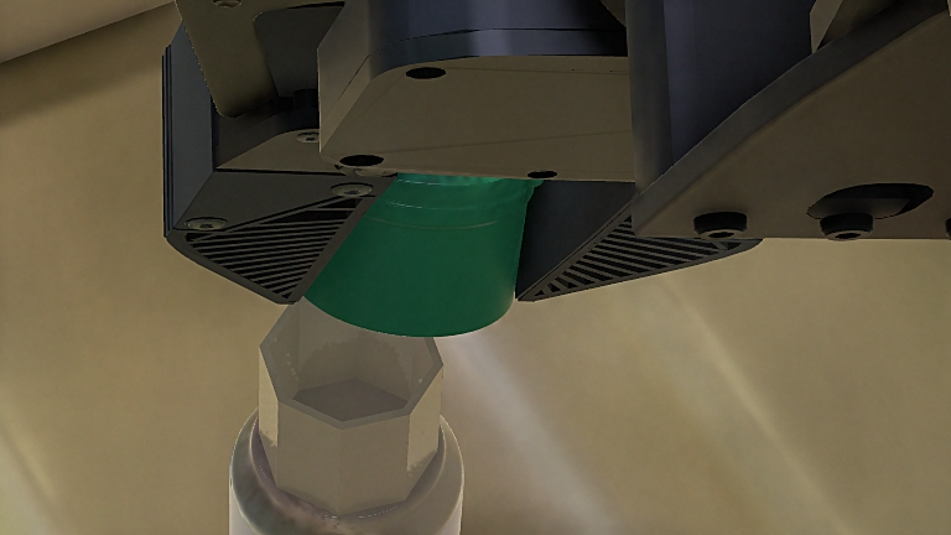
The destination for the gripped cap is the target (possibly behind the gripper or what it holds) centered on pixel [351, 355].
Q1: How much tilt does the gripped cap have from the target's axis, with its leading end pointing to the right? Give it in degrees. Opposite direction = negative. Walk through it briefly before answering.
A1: Leading end at [402, 284]
10 mm back along its center line: [410, 224]
If it were straight, that would be at [404, 242]
The difference has a component of 5.0 px to the right
At about 6.79 px/mm, that's 5.0 / 6.79 = 0.7 mm
Its tail end leans asin(0.7 / 10) = 4° that way, so its leading end points to the left
Answer: -4
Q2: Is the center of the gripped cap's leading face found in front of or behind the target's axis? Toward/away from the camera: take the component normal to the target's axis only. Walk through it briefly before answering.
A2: Leading end at [402, 284], target at [351, 355]
Gap along the axis ≈ 15.4 mm
Pushed straight on, it lands at [399, 346]
Its miss has a component of 10.8 px away from the viewer
Scale that way ≈ 5.26 px/mm
Offset = 10.8 / 5.26 = 2.1 mm
Answer: Behind
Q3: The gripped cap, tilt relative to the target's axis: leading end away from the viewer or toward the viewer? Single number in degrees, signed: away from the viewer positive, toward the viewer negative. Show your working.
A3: Leading end at [402, 284]
10 mm back along its center line: [410, 224]
If it were straight, that would be at [404, 242]
The difference has a component of 21.6 px away from the viewer
At about 5.29 px/mm, that's 21.6 / 5.29 = 4.1 mm
Its tail end leans asin(4.1 / 10) = 24° that way, so its leading end points toward the viewer
Answer: -24
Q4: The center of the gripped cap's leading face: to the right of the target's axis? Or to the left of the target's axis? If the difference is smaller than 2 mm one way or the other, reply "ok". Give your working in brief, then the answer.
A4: Leading end at [402, 284], target at [351, 355]
Gap along the axis ≈ 15.4 mm
Pushed straight on, it lands at [399, 346]
Its miss has a component of 47.6 px to the right
Scale that way ≈ 6.59 px/mm
Offset = 47.6 / 6.59 = 7.2 mm
Answer: Right
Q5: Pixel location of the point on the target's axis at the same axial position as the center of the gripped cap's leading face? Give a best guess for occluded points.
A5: [353, 292]
